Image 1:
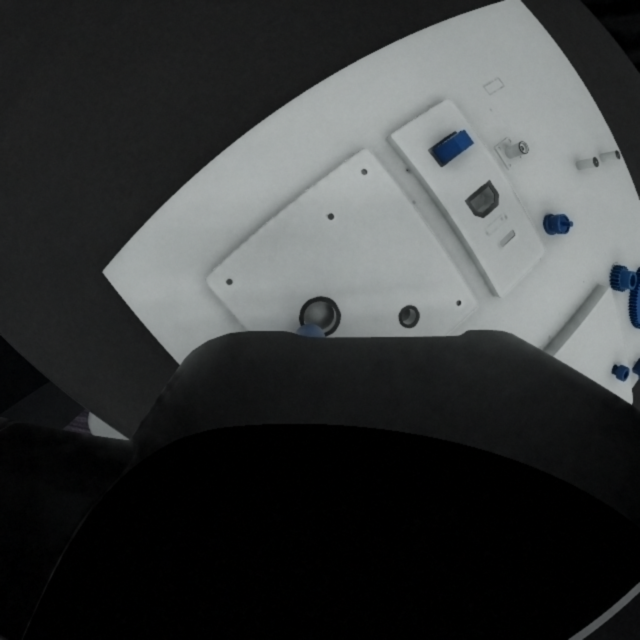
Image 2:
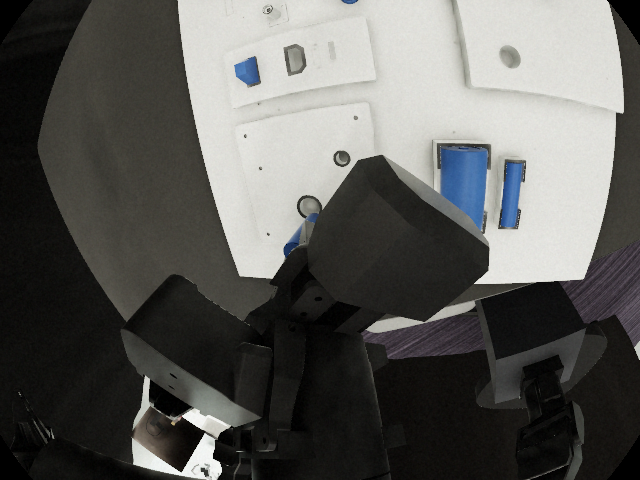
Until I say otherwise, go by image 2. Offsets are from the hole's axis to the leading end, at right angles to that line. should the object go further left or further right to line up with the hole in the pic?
further left
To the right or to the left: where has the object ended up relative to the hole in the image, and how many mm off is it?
To the right, 6.0 mm
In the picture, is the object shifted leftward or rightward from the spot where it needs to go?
It's shifted rightward.
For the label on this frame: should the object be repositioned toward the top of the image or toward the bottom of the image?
Top
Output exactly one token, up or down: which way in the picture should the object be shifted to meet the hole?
up
